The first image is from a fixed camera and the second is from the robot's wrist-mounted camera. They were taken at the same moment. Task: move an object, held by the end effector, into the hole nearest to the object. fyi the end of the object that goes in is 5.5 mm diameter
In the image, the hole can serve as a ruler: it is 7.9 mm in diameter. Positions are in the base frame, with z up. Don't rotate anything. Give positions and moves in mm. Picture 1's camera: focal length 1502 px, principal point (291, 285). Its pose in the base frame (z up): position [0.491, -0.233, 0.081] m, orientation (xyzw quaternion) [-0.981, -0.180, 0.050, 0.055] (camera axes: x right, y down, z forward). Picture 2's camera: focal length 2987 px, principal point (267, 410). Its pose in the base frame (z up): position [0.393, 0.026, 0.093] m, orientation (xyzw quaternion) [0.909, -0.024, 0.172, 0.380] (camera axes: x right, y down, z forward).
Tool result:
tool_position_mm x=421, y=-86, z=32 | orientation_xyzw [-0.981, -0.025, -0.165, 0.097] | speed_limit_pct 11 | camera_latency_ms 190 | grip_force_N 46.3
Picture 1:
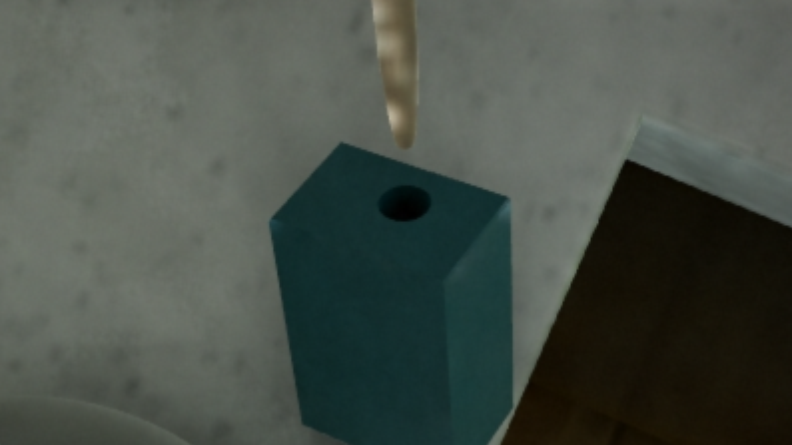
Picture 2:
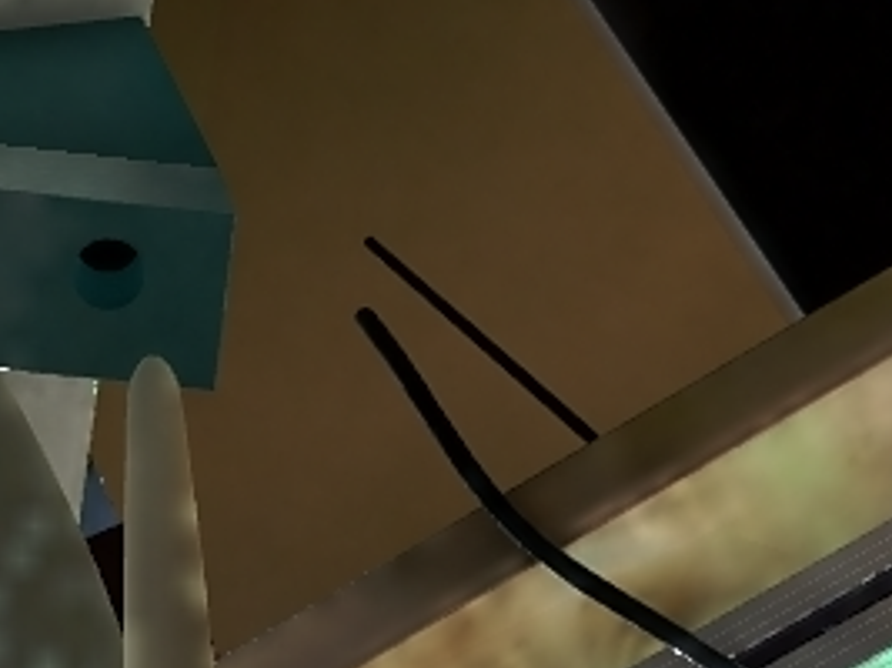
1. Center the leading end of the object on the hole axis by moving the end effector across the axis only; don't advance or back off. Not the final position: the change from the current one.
x=-3, y=6, z=-5
